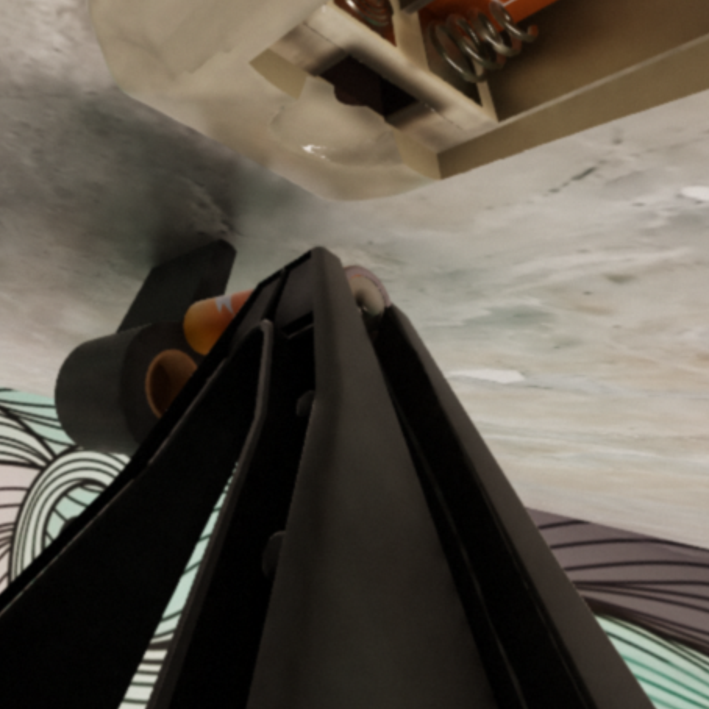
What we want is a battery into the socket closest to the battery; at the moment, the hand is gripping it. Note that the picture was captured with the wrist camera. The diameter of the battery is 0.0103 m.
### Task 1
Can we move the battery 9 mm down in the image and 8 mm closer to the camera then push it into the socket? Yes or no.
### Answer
No. Tilt the battery's back end 2° up in the image and 6° farther from the camera, pivoting on its leading end. Then make that move, and slide it straight in.
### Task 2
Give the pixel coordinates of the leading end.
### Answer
x=203, y=327
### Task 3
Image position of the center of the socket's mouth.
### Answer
x=174, y=386
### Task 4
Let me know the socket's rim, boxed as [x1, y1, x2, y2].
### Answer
[149, 353, 199, 420]
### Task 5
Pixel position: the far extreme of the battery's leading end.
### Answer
x=224, y=324
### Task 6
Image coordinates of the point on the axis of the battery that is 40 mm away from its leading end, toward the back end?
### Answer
x=348, y=305
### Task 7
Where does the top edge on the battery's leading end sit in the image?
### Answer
x=199, y=301
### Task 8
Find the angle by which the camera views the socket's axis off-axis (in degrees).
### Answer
33°
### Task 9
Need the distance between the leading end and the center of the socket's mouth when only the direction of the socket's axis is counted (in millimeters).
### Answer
1 mm
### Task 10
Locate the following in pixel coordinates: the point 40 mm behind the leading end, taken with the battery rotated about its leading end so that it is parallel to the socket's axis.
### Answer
x=363, y=291
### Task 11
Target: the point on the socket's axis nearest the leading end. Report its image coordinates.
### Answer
x=177, y=385
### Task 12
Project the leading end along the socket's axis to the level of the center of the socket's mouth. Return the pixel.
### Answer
x=200, y=328
